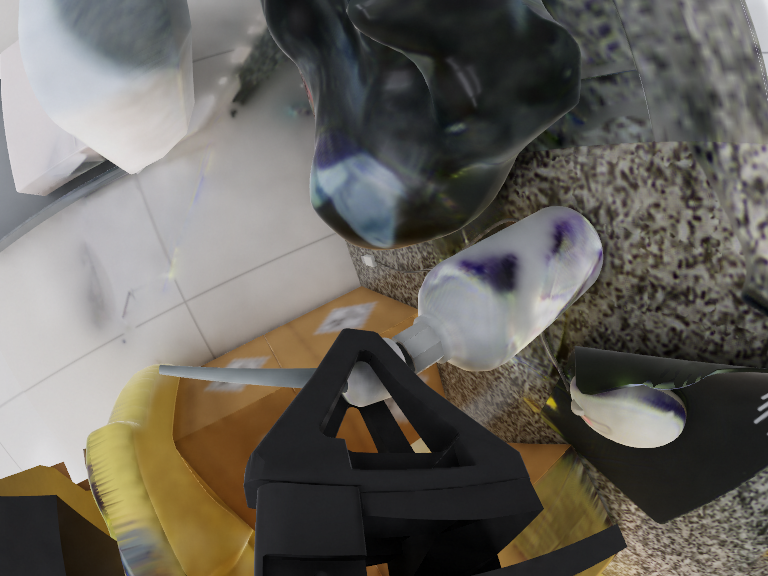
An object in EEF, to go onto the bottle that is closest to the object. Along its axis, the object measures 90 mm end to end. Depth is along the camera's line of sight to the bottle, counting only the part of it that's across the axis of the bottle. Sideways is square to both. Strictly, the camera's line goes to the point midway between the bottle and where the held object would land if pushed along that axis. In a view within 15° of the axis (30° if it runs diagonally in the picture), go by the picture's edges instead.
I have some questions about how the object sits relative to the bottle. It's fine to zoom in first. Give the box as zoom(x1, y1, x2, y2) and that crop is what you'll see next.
zoom(220, 220, 480, 480)
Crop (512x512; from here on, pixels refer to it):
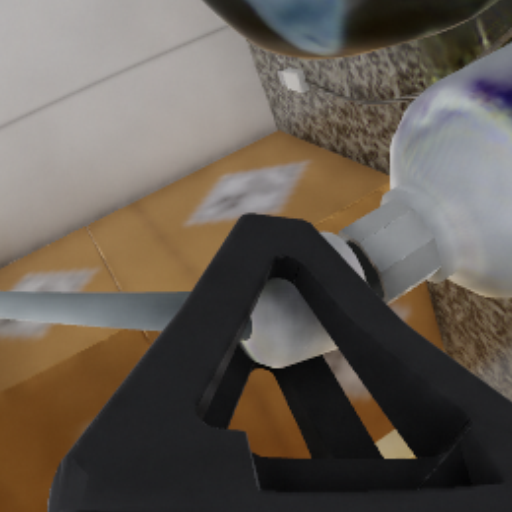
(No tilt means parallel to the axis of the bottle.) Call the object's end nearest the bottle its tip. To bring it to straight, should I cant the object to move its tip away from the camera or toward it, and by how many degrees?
Tip toward the camera, 17°
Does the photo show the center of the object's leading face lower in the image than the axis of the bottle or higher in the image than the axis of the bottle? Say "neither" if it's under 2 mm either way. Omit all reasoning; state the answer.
neither
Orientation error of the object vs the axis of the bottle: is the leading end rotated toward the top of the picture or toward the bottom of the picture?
Down
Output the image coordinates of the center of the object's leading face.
[333, 288]
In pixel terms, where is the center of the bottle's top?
[360, 271]
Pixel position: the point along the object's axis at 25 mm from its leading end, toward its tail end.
[229, 317]
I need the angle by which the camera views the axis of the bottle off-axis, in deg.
71
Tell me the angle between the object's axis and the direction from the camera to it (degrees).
57
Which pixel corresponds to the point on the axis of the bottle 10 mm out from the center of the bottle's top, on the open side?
[322, 293]
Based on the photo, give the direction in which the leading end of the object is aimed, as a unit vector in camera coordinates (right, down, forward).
[0.82, -0.11, 0.57]
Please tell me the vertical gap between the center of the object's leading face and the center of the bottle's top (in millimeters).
7
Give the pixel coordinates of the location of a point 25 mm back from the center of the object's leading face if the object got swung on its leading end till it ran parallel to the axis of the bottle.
[233, 347]
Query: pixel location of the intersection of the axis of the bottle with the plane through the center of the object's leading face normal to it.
[332, 287]
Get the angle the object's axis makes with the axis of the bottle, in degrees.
21
